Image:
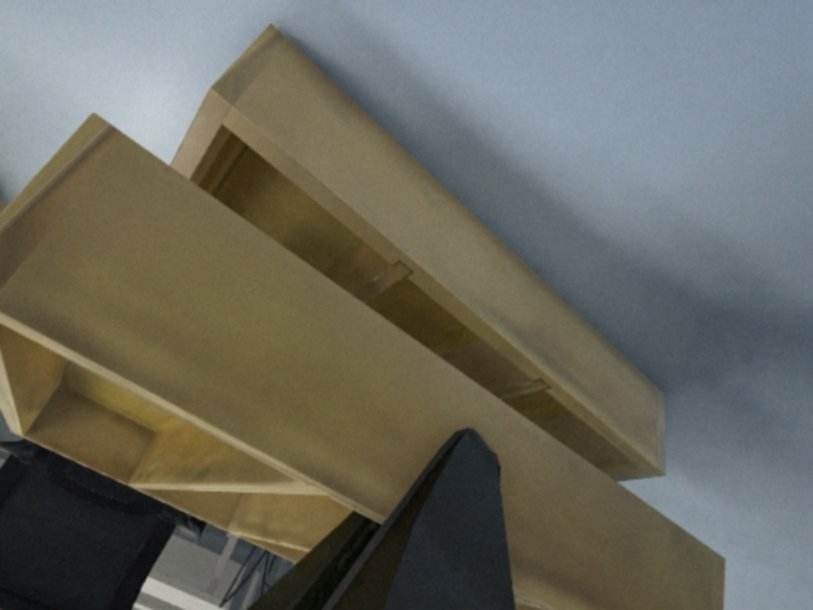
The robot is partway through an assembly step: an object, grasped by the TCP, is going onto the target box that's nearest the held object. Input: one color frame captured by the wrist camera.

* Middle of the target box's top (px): [295, 410]
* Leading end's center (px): [288, 437]
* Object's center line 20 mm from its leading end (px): [270, 478]
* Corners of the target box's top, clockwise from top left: [208, 85], [667, 476], [324, 518], [63, 369]
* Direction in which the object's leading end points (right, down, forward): [0.36, -0.83, 0.43]
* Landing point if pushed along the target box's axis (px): [307, 395]
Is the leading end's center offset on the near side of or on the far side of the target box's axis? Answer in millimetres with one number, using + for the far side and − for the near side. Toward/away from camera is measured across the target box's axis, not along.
-20.7
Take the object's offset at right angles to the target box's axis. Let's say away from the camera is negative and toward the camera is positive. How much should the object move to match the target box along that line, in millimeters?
-20.7 mm
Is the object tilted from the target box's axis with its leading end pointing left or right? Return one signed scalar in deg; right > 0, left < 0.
1
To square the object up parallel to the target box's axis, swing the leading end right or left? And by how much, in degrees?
Left, 1°
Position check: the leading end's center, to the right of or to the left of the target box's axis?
Right
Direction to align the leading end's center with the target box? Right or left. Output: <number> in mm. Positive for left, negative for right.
2.1
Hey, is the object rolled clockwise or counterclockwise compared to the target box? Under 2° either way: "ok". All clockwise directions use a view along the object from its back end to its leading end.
ok
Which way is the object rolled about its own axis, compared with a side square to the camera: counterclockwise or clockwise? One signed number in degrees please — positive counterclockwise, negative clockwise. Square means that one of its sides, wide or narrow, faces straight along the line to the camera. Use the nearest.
-20
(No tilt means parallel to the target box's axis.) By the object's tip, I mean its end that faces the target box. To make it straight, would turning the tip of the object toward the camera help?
No
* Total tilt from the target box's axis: 8°
